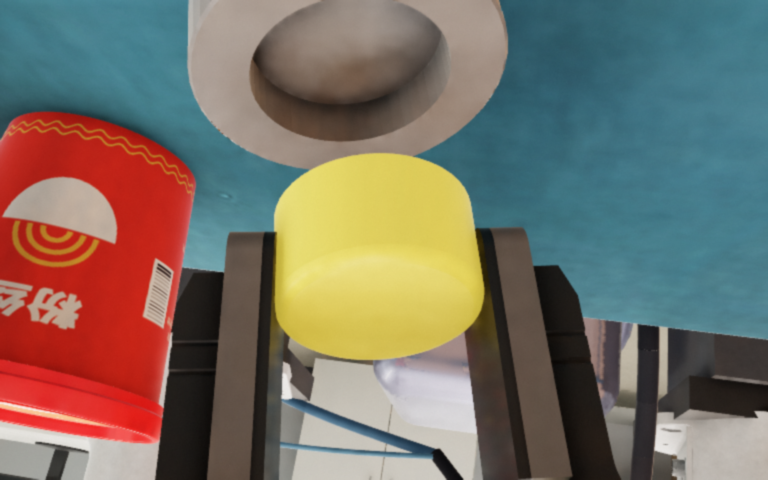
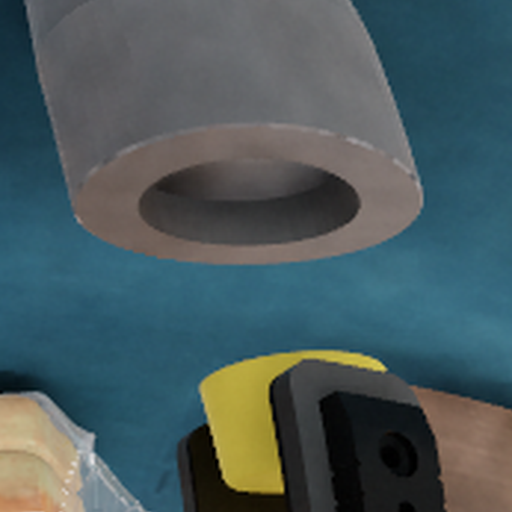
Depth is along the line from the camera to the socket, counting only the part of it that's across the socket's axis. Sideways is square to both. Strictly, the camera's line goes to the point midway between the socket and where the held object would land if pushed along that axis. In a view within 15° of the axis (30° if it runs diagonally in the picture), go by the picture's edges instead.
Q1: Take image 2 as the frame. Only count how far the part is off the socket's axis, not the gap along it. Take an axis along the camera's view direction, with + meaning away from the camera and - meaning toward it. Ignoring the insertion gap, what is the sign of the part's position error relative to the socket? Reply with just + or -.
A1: +
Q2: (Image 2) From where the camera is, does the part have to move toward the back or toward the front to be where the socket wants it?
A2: front
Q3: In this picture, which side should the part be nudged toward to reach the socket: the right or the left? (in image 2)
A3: It should be nudged toward the left.
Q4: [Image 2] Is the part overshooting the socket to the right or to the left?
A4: right
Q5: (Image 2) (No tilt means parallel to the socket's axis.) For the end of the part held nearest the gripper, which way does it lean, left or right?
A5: right
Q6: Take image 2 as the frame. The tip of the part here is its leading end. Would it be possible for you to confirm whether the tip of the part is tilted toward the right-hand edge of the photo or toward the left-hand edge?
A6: It is tilted toward the left-hand edge.
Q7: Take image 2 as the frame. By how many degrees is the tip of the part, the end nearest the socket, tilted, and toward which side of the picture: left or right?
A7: 5.9° to the left
